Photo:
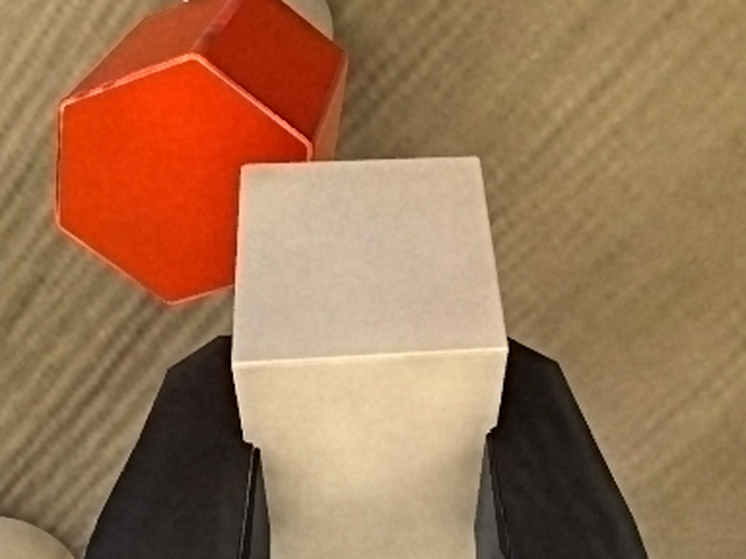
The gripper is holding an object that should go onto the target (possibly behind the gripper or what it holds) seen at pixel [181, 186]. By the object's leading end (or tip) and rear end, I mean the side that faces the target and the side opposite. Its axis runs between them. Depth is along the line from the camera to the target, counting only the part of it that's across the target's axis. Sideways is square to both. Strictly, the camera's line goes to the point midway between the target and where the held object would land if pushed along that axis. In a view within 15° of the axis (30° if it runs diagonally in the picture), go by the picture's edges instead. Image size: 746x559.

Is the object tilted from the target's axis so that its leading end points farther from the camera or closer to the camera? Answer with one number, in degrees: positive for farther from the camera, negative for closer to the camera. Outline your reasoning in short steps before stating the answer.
Leading end at [363, 307]
20 mm back along its center line: [369, 432]
If it were straight, that would be at [344, 394]
The difference has a component of 35.3 px farther from the camera
At about 6.28 px/mm, that's 35.3 / 6.28 = 5.6 mm
Its rear end leans asin(5.6 / 20) = 16° that way, so its leading end points closer to the camera
=> -16
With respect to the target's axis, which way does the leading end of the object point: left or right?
left
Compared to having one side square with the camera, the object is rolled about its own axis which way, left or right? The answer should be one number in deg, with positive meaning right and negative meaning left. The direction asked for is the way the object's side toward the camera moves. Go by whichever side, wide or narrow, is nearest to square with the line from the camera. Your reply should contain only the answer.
+1
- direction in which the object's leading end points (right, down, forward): [-0.10, -0.70, 0.70]
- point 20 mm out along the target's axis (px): [141, 251]
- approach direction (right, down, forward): [0.04, -0.40, 0.92]
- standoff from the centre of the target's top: 14.8 mm
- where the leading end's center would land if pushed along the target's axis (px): [374, 255]
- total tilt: 23°
